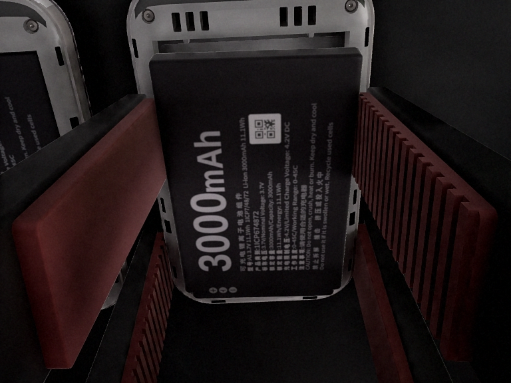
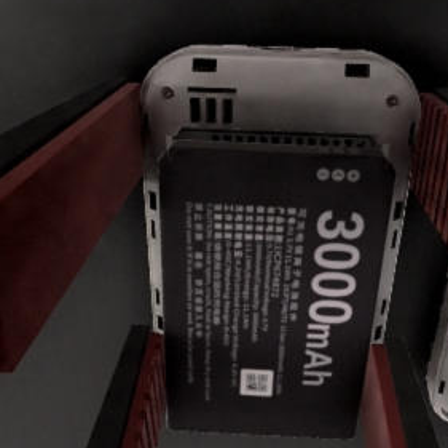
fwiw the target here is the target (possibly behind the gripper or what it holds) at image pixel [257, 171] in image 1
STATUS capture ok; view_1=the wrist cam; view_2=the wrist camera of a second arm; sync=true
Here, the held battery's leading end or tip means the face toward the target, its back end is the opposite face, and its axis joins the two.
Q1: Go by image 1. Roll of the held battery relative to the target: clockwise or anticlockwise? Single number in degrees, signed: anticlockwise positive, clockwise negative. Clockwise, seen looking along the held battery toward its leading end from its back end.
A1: -1

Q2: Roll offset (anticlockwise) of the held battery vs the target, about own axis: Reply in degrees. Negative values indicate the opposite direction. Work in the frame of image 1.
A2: -1

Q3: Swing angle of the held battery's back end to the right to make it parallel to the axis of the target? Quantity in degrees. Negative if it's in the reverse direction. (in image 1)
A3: 1

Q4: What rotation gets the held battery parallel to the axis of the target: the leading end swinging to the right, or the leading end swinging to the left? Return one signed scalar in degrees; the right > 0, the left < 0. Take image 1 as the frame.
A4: -1

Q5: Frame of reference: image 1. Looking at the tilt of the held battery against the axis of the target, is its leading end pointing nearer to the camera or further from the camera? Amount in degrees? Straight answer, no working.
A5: nearer, 2 degrees
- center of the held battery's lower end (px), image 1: [259, 184]
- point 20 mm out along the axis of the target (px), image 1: [259, 209]
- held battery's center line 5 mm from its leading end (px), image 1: [259, 194]
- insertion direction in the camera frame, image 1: [-0.02, -0.53, 0.85]
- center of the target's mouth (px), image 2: [270, 275]
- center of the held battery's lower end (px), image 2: [268, 294]
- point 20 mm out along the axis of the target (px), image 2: [269, 331]
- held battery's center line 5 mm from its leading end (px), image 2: [268, 307]
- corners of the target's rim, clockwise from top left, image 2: [164, 123], [392, 132], [354, 395], [177, 385]
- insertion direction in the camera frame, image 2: [0.04, -0.41, 0.91]
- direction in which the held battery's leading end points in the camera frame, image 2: [0.03, -0.37, 0.93]
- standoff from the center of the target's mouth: 7.5 mm
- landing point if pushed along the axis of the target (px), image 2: [269, 275]
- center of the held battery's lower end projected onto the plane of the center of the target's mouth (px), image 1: [259, 171]

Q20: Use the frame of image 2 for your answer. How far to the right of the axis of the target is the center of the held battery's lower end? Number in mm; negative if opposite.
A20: -0.4

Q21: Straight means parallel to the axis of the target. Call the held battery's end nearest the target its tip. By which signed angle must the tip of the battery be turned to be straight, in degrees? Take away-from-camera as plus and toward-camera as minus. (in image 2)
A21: -2°
